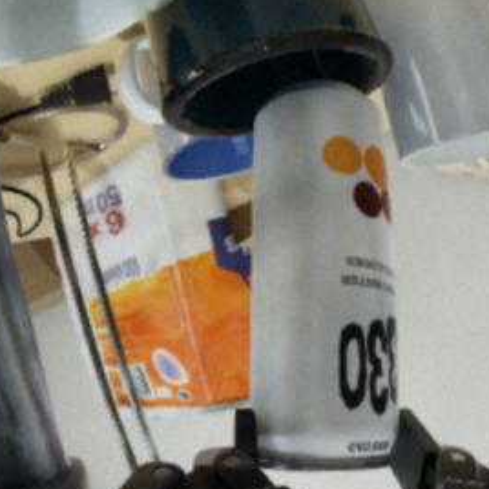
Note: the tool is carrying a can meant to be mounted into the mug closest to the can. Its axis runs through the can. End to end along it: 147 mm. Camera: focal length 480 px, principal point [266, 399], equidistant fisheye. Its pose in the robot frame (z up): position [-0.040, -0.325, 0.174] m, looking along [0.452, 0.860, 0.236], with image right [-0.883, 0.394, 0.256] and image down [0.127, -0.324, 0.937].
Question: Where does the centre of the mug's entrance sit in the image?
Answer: [279, 95]
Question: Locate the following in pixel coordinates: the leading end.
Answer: [317, 111]
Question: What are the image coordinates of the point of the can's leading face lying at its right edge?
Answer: [371, 107]
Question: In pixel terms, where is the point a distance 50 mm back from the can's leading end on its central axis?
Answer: [323, 211]
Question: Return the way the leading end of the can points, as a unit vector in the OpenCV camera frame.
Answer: [-0.01, -1.00, 0.06]
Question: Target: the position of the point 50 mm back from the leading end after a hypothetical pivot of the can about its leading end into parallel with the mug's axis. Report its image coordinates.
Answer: [348, 219]
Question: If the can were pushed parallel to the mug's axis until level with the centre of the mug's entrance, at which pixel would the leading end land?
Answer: [310, 87]
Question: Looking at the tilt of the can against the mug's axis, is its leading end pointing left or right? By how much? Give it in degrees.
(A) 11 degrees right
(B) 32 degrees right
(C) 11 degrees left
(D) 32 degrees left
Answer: A
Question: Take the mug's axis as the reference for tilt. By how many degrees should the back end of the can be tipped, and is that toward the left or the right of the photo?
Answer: 11°, toward the right.
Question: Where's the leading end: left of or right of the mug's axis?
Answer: right
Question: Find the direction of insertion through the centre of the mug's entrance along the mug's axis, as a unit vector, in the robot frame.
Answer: [0.00, 0.00, -1.00]
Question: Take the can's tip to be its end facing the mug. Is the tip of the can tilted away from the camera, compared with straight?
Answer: Yes
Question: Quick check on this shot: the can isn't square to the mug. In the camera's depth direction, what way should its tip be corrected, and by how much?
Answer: Toward the camera, 20°
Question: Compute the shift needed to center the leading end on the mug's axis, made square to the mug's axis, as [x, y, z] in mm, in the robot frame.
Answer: [13.3, -3.5, 0.0]
